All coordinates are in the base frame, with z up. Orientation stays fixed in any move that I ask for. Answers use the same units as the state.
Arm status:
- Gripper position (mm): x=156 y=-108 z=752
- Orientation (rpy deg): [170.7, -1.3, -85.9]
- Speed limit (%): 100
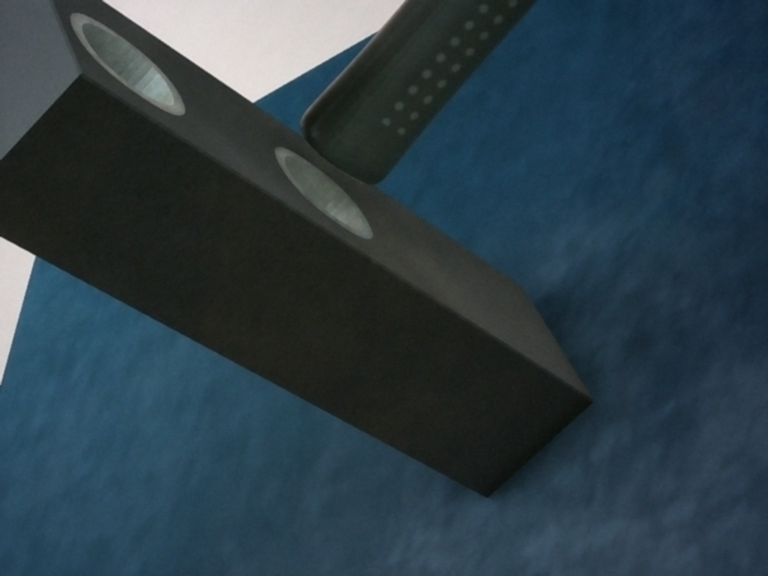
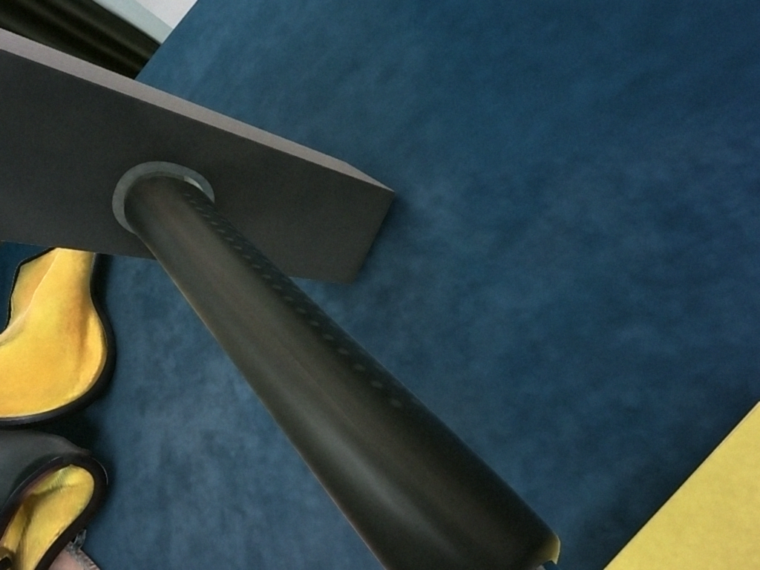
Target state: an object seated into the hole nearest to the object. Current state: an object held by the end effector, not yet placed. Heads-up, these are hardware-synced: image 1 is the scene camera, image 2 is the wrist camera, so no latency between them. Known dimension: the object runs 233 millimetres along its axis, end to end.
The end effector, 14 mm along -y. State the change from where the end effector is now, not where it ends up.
x=0 y=-14 z=0
